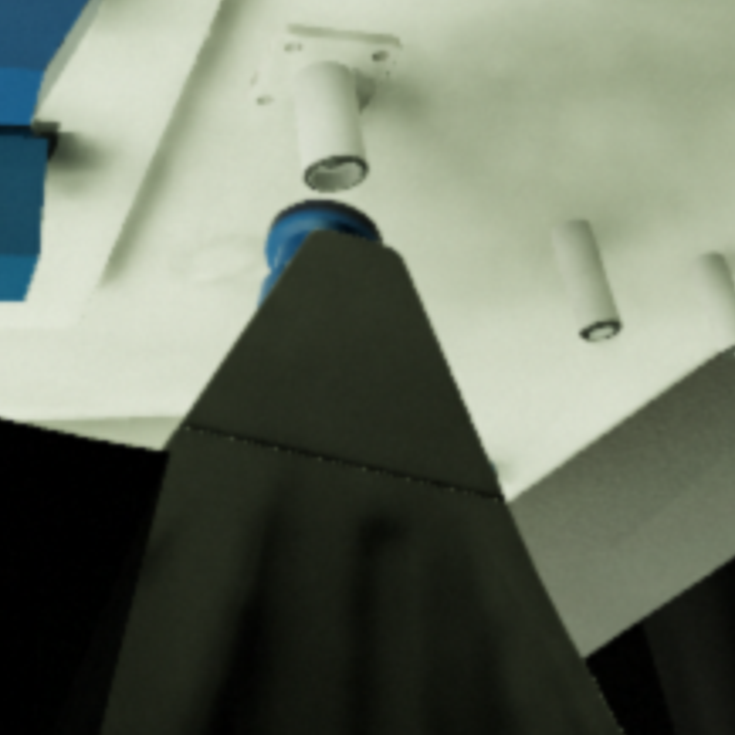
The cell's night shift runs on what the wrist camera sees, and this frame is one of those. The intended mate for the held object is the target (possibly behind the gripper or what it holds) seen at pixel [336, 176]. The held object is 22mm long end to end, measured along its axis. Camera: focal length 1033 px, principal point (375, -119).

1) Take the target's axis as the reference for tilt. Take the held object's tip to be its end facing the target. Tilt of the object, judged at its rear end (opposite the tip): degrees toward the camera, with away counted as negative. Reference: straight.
18.7°
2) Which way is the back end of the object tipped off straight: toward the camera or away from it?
The back end is tipped toward the camera.
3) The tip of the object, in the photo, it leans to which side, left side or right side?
right
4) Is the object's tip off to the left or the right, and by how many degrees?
The right, 12.5°
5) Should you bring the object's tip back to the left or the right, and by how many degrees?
The left, 12.5°
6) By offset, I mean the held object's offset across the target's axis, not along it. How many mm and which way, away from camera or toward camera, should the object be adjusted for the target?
2.6 mm toward the camera.
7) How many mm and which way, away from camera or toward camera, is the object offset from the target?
2.6 mm away from the camera.
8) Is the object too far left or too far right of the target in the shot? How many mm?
Left, 2.3 mm
